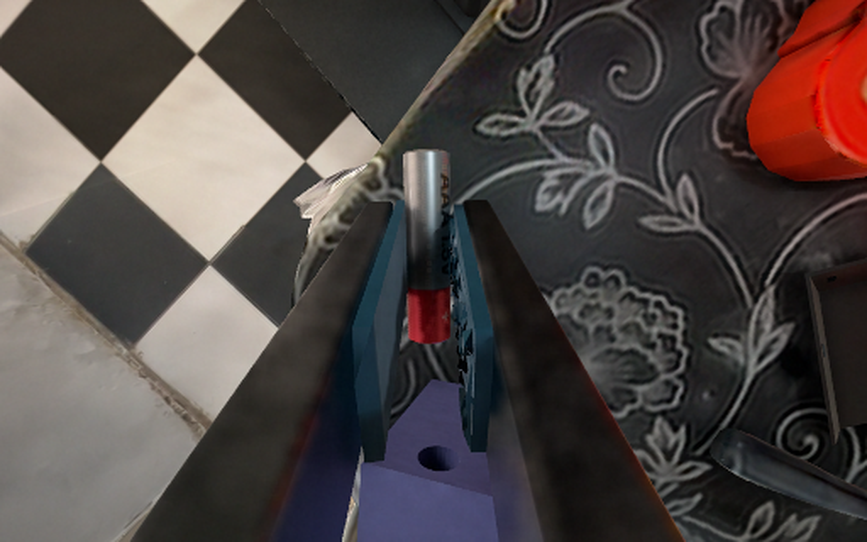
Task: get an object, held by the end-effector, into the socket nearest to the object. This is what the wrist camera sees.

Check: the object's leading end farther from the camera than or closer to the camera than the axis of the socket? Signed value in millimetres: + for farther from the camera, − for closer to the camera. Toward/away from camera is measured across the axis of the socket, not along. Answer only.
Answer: -2

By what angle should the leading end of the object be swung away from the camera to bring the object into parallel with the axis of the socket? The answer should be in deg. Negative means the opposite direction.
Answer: -5

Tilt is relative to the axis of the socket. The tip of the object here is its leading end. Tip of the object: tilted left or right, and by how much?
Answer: Right by 4°

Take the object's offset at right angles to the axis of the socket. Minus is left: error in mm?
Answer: -4 mm

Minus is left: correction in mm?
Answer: 4 mm

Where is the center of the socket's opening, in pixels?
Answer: [438, 458]

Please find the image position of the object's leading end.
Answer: [429, 341]

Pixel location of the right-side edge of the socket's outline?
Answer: [459, 459]

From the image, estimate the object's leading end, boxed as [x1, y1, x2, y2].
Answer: [408, 333, 450, 349]

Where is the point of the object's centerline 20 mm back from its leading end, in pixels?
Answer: [428, 259]

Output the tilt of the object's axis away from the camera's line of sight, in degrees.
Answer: 69

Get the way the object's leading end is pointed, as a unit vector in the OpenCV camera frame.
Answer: [0.01, 0.98, 0.19]

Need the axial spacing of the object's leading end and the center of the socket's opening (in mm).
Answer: 31

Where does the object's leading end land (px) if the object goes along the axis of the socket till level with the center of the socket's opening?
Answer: [421, 461]

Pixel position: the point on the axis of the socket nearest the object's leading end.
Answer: [447, 339]

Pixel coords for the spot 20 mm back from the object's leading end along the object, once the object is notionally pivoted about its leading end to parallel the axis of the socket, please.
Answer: [434, 259]

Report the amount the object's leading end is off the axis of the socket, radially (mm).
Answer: 5
